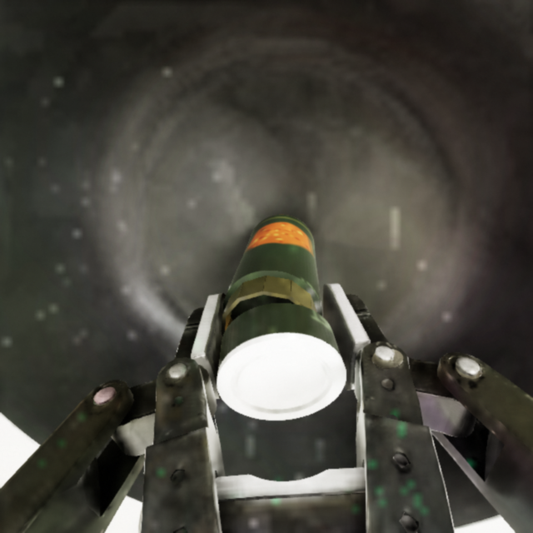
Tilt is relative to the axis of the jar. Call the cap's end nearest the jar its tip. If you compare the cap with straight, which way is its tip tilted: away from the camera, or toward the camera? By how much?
Toward the camera, 3 degrees
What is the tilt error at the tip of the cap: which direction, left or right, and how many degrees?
Left, 9°
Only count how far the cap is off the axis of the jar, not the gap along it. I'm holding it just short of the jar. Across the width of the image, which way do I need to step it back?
To the left.
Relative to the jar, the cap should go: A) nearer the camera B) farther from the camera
A
